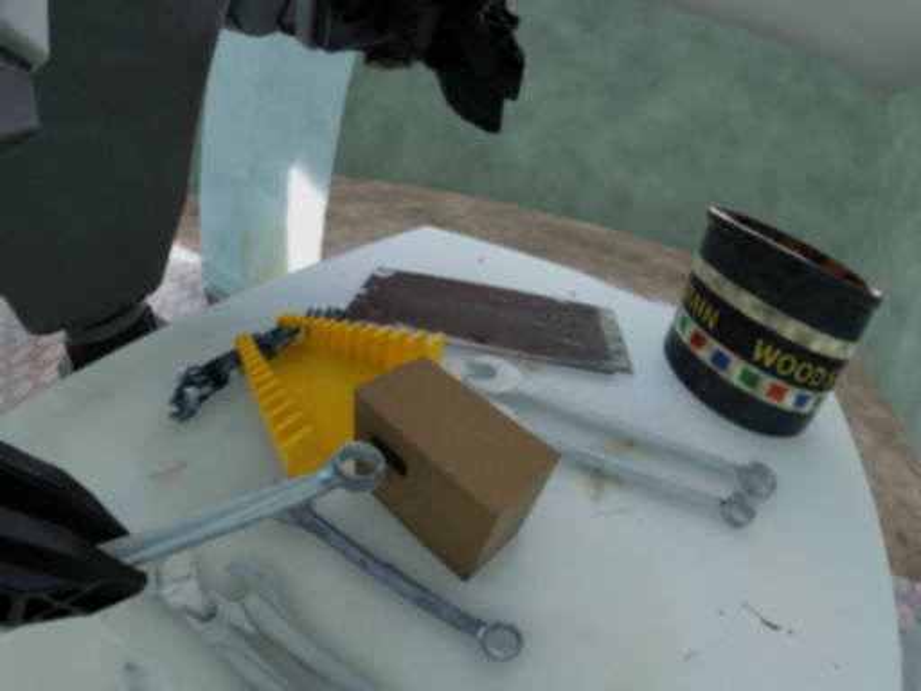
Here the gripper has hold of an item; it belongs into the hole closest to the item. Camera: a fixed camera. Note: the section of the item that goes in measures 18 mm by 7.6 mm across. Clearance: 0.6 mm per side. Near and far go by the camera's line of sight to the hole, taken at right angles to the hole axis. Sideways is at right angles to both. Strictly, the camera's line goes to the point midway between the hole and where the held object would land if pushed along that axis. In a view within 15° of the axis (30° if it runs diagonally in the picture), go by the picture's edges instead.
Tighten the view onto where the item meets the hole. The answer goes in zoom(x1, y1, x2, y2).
zoom(260, 390, 500, 630)
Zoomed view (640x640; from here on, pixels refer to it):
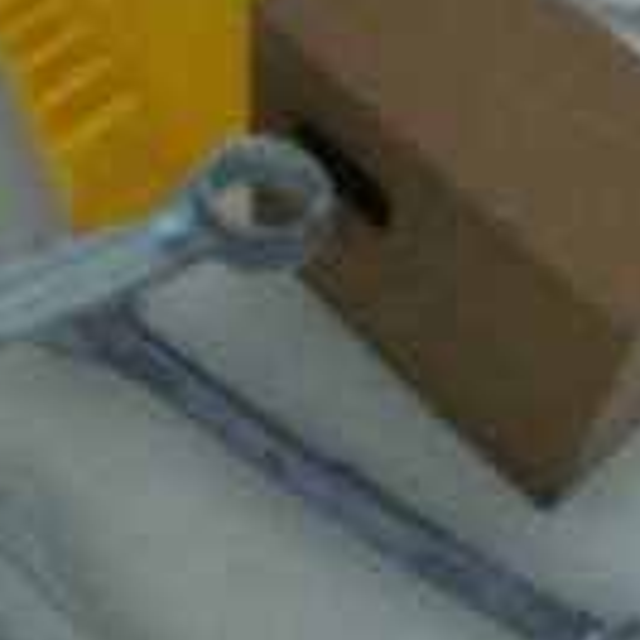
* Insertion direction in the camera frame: [0.67, -0.33, 0.67]
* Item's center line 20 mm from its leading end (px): (185, 235)
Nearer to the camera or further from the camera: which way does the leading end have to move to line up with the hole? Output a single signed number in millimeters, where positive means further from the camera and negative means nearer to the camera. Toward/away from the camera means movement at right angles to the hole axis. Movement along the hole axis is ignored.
-0.5
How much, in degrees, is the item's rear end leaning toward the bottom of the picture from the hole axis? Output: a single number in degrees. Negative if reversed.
-7
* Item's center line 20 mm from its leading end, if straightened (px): (191, 256)
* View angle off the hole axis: 65 degrees
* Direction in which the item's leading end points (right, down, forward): [0.68, -0.18, 0.71]
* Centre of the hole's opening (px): (340, 172)
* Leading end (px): (318, 180)
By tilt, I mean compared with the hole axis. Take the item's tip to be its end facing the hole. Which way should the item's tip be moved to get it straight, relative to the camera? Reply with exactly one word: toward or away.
toward
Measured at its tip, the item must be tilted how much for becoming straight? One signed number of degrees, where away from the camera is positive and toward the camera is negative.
-5°
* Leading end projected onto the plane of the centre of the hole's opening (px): (336, 169)
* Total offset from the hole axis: 0.7 mm
